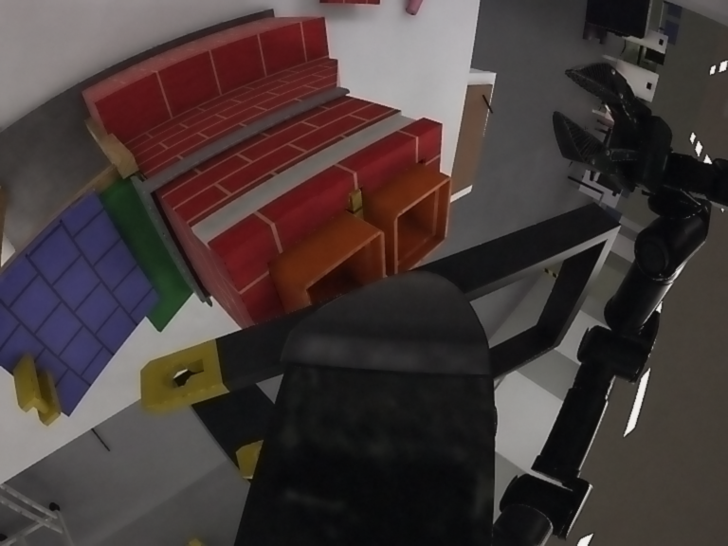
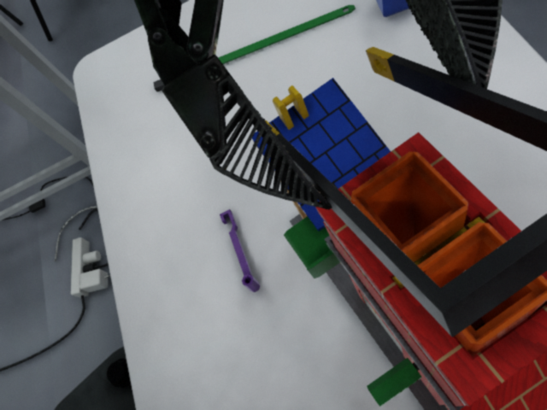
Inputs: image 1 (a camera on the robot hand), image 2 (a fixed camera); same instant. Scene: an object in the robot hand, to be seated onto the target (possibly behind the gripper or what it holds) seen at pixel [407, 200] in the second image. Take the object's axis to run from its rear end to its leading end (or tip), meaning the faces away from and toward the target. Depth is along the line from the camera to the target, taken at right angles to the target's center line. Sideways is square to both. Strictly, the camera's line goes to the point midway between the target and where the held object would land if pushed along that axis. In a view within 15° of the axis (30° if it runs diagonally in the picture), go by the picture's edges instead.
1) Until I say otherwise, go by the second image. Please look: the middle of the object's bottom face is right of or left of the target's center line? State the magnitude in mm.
left, 1 mm

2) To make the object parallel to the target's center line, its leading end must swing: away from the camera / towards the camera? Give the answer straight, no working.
away

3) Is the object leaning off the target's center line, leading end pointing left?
no

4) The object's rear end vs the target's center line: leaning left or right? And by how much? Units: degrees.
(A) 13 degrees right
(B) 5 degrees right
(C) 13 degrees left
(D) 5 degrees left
C

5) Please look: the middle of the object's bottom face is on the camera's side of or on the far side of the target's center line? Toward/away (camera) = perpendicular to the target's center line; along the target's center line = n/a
far side

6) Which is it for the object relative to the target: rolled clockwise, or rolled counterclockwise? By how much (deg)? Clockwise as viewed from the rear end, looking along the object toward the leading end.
0 degrees
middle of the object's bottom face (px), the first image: (406, 345)
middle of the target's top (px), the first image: (350, 293)
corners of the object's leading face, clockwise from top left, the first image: (137, 364), (594, 201), (543, 324), (237, 451)
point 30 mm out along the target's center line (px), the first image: (409, 335)
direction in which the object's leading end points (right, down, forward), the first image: [-0.37, -0.65, 0.66]
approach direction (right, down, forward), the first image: [-0.72, -0.48, 0.50]
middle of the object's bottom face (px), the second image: (402, 158)
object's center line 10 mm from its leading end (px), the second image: (396, 140)
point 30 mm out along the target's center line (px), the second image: (406, 171)
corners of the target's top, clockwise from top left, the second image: (346, 194), (414, 146), (474, 206), (399, 258)
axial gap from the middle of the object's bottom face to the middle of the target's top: 33 mm
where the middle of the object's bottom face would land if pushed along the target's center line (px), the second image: (404, 190)
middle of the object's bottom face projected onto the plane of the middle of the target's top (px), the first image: (341, 297)
